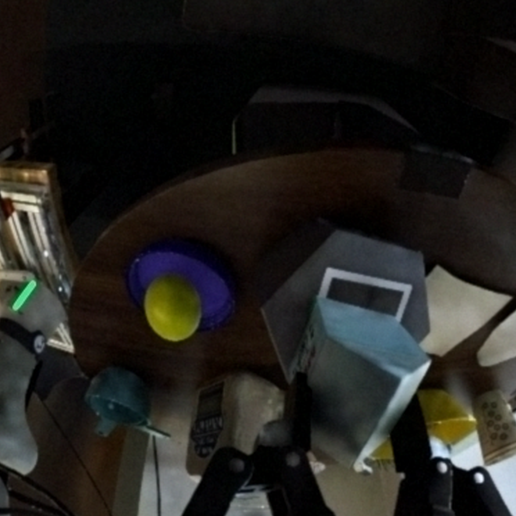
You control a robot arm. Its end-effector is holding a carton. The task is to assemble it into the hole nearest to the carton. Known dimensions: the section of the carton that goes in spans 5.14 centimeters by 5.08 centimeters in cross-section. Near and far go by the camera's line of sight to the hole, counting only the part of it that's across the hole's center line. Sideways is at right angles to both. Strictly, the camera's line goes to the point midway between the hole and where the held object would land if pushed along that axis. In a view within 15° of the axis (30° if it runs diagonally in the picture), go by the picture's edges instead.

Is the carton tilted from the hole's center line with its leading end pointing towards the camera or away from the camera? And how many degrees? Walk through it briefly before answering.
Leading end at (341, 343)
50 mm back along its center line: (359, 392)
If it were straight, that would be at (378, 392)
The difference has a component of 10.1 px towards the camera
At about 1.5 px/mm, that's 10.1 / 1.5 = 6.7 mm
Its tail end leans asin(6.7 / 50) = 8° that way, so its leading end points away from the camera
Answer: 8 degrees away

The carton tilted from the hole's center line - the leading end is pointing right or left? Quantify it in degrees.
8 degrees right

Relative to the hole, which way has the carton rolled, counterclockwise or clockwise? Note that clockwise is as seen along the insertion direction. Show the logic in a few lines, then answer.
Across its leading end, its midline runs from (301, 333) to (379, 352)
Matched to the hole, that would run from (300, 335) to (379, 350)
So it's rolled about 3° clockwise
Answer: Clockwise

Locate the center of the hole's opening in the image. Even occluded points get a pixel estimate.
(357, 323)

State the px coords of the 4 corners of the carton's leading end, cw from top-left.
(315, 293), (394, 315), (364, 385), (288, 369)

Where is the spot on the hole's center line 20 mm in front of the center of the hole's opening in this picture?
(371, 338)

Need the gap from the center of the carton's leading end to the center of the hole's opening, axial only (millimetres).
7.1

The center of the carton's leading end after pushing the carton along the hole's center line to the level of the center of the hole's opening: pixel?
(337, 338)
